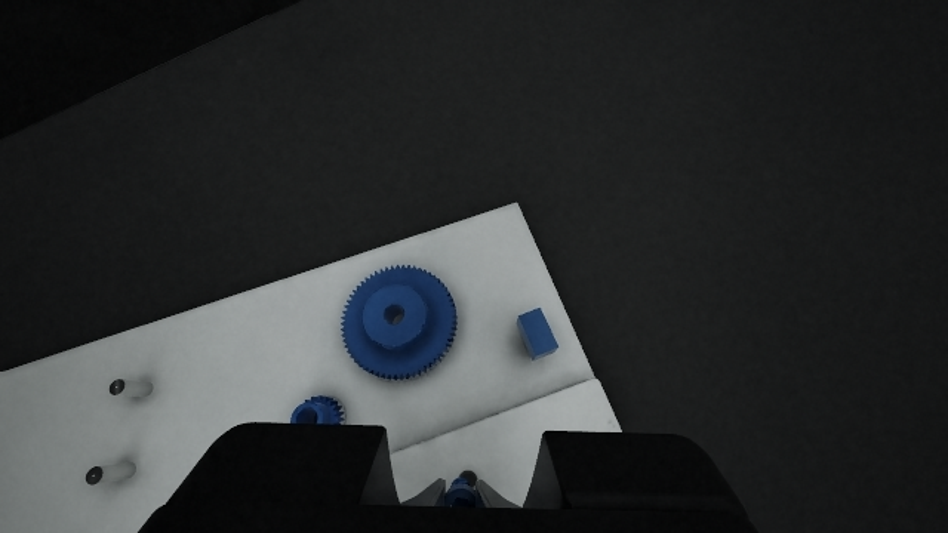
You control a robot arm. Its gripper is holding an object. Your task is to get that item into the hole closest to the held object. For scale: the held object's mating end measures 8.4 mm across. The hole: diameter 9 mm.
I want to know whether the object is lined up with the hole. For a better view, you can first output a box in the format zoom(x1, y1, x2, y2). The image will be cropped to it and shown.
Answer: zoom(400, 383, 550, 533)
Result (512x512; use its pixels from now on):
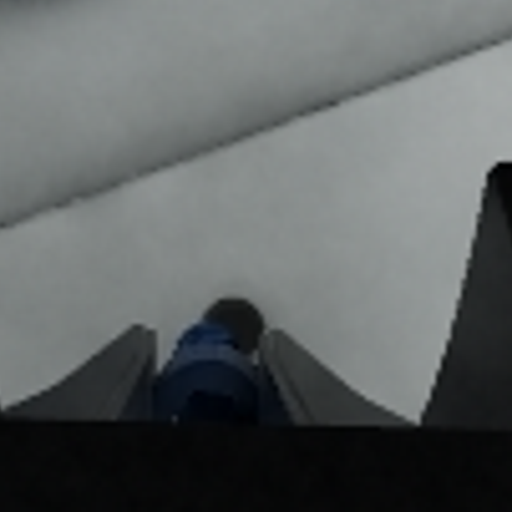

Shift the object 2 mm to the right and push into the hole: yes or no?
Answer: No. Tilt the object's rear end 4° to the left and 4° toward the top of the picture, pivoting on its leading end. Then make that move, and guide it straight in.
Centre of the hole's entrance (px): (232, 335)
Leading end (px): (206, 358)
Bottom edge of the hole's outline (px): (232, 373)
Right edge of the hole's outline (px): (266, 335)
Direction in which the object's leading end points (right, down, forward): [-0.02, 0.29, 0.96]

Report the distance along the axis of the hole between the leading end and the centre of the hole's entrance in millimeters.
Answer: Hard to tell from nearly end-on: roughly 1 to 23 mm. A look from the side would settle it.
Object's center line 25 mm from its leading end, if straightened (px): (188, 397)
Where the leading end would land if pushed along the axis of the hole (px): (216, 336)
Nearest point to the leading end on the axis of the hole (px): (224, 356)
